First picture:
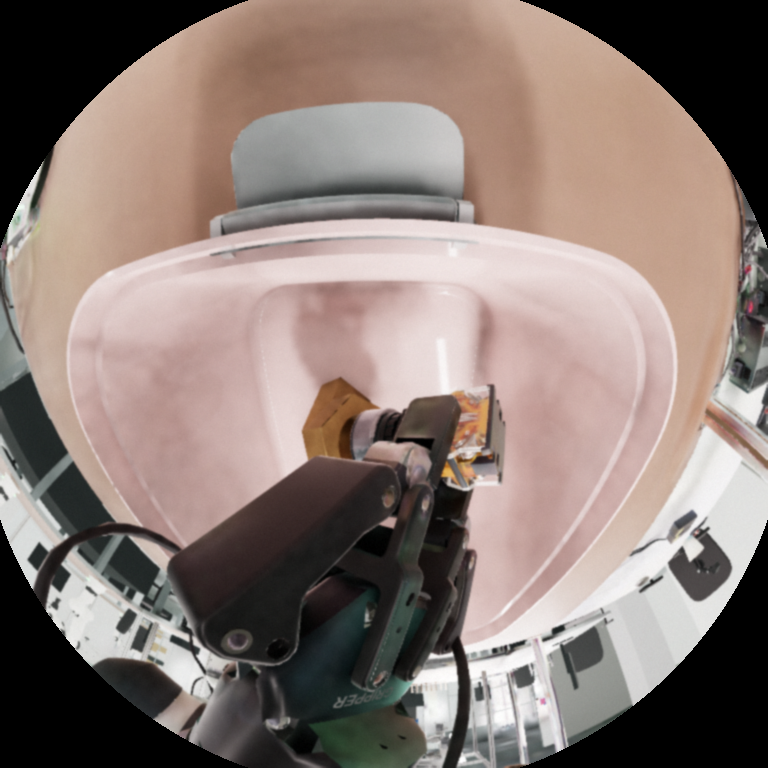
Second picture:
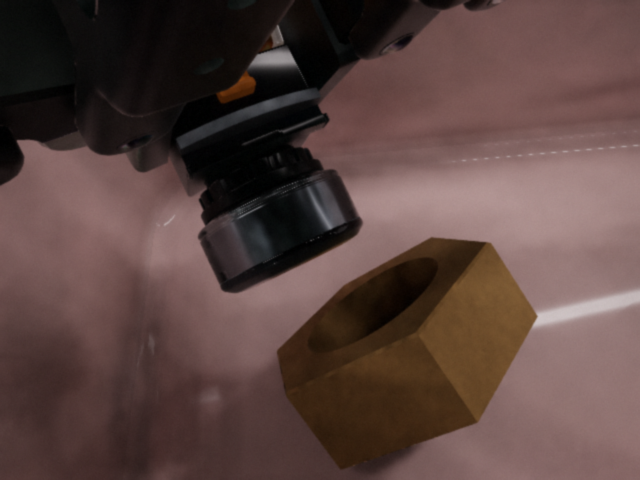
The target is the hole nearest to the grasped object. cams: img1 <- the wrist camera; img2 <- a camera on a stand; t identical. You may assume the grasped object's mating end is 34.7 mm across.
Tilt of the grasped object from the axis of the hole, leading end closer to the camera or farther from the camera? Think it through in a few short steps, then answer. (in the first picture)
If it were straight, the grasped object would be seen about 42° from end-on
It's seen about 53° from end-on
Its rear end leans 53 - 42 = 11° farther from the camera, so its leading end points closer to the camera
Final answer: Closer
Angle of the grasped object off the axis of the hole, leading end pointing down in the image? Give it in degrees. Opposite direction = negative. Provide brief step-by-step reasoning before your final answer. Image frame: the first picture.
Leading end at [368, 443]
50 mm back along its center line: [461, 438]
If it were straight, that would be at [451, 433]
The difference has a component of 6.3 px down in the image
At about 2.37 px/mm, that's 6.3 / 2.37 = 2.7 mm
Its rear end leans asin(2.7 / 50) = 3° that way, so its leading end points up in the image
Final answer: -3
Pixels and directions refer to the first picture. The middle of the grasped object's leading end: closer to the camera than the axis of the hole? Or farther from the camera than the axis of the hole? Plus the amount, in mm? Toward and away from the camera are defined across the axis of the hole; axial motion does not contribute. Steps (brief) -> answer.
The first picture: leading end at [368, 443], hole at [364, 445]
The second picture: leading end at [298, 265], hole at [370, 302]
Let g be the gap along the axis, d the offset away from the first picture's camera, and s the offset downward in the first picture
s ≈ -0.9 mm
In the first picture it looks 2.0 mm out along the axis: 0.66 g + 0.75 d = 2.0
In the second picture it looks 15.7 mm out along the axis: 0.96 g + 0.25 d - 0.16 s = 15.7
Solving: g = 20.1 mm, d = -15.0 mm
Final answer: Closer, 15.0 mm
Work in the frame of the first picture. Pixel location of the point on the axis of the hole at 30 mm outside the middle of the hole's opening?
[401, 441]
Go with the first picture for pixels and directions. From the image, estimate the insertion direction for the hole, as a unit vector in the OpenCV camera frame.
[-0.70, 0.22, 0.68]
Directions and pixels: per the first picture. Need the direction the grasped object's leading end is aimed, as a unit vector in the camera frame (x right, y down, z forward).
[-0.83, 0.15, 0.53]
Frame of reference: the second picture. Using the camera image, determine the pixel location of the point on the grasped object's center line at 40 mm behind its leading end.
[221, 106]
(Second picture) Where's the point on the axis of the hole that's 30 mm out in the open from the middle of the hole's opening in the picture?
[303, 205]
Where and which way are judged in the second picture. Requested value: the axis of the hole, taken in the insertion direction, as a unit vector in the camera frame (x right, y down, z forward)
[0.56, 0.82, 0.12]
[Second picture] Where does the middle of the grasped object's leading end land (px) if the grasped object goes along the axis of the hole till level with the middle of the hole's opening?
[348, 336]
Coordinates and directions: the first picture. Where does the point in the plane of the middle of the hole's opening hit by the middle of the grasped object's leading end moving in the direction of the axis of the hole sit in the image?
[345, 445]
